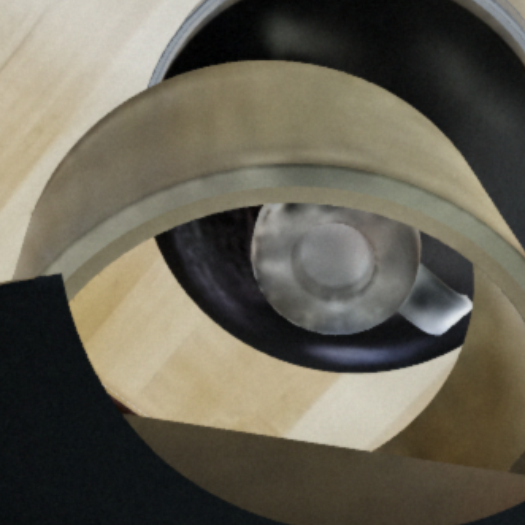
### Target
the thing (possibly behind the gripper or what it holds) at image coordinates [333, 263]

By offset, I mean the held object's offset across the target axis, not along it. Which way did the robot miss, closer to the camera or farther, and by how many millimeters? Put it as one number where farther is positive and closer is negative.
+2.7 mm
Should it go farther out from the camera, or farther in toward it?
Farther in toward the camera, 2.7 mm.
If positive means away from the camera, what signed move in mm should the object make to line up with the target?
-2.7 mm
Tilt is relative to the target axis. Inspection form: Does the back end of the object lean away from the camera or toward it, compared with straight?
The back end leans 4° toward the camera.
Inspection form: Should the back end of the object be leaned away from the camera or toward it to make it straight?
The back end should be leaned 4° away from the camera.
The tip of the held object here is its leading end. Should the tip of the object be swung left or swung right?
It should be swung right.
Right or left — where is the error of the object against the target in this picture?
Left
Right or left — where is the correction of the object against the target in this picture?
Right
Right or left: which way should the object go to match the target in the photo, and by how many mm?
Right, 7.9 mm
